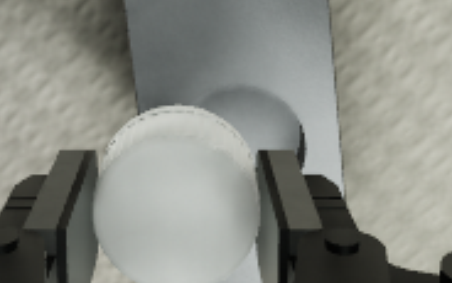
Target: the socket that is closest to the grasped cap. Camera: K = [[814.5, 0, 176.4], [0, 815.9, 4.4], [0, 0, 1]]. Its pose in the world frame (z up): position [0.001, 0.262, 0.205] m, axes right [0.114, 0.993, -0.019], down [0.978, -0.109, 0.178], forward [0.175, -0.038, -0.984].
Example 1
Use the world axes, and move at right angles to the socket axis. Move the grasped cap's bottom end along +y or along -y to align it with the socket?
+y
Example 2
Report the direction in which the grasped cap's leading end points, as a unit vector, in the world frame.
[0.02, 0.00, -1.00]
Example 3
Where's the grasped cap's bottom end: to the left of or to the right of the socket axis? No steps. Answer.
left
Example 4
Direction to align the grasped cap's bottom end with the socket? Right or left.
right
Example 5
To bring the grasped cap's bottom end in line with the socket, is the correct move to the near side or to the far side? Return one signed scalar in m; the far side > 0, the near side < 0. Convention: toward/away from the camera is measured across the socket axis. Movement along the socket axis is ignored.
0.0058
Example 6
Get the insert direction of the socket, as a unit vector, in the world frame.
[0.00, 0.00, -1.00]
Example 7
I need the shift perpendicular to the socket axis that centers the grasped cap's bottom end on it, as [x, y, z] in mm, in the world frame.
[6.4, 13.6, 0.0]
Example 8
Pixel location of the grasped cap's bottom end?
[178, 180]
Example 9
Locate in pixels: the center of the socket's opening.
[238, 149]
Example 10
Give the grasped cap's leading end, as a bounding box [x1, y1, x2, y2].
[100, 105, 255, 253]
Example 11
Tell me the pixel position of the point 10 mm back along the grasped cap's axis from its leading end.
[176, 199]
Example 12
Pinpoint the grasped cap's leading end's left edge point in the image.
[100, 184]
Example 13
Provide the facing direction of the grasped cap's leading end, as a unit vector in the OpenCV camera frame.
[0.02, -0.16, 0.99]
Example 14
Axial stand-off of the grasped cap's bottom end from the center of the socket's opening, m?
0.0311 m
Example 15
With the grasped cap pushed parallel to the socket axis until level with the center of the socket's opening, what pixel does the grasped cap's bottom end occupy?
[180, 130]
